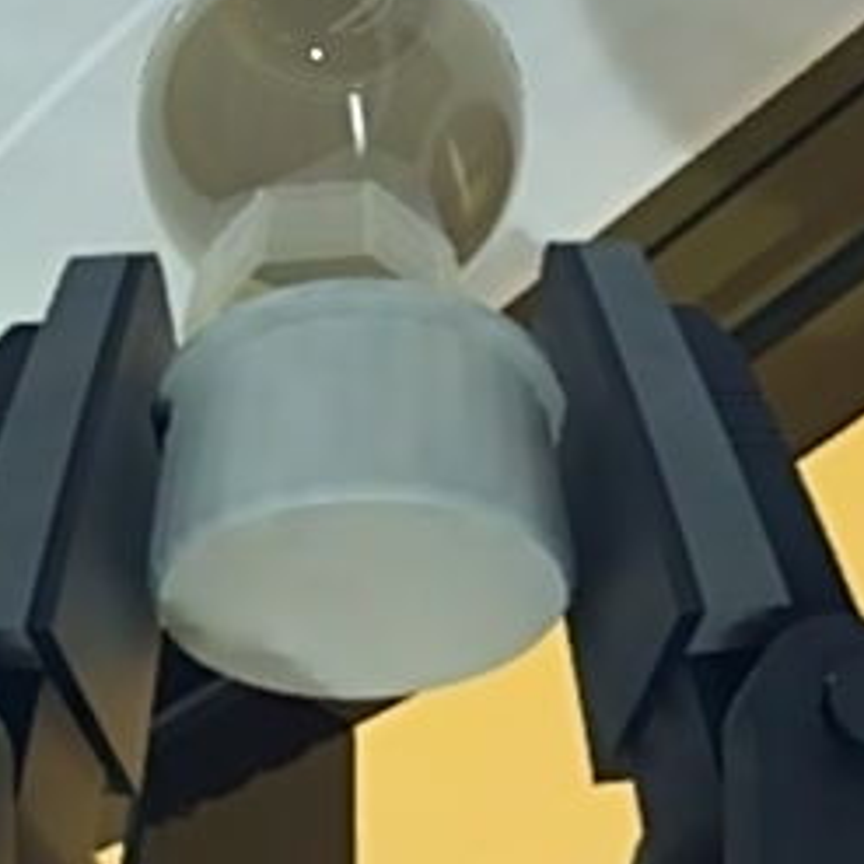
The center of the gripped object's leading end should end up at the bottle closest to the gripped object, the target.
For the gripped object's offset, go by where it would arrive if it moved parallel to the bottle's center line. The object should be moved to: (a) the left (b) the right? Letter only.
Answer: a

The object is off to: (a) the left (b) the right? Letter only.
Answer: b

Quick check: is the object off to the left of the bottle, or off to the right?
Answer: It's off to the right.

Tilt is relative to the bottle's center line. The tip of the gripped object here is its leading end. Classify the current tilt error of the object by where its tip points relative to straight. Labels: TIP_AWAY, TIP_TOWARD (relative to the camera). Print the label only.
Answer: TIP_TOWARD

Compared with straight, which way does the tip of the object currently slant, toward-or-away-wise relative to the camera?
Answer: Toward the camera

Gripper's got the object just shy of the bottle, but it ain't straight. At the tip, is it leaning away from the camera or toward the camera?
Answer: Toward
